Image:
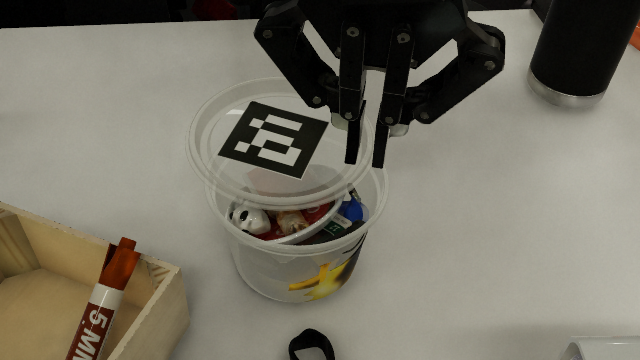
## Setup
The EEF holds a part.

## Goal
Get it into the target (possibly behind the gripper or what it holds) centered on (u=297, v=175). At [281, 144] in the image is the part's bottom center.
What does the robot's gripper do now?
Move the part 10.5 mm right and 21.2 mm towards the camera. Then push it straight in.
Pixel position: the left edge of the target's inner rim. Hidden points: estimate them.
[208, 173]
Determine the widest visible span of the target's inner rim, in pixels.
175 px
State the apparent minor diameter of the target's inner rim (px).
125 px
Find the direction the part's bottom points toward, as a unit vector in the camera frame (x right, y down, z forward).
[-0.06, 0.68, 0.73]
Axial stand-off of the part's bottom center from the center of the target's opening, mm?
7.1 mm
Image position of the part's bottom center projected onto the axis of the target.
[297, 167]
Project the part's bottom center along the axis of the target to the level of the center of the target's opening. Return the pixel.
[281, 152]
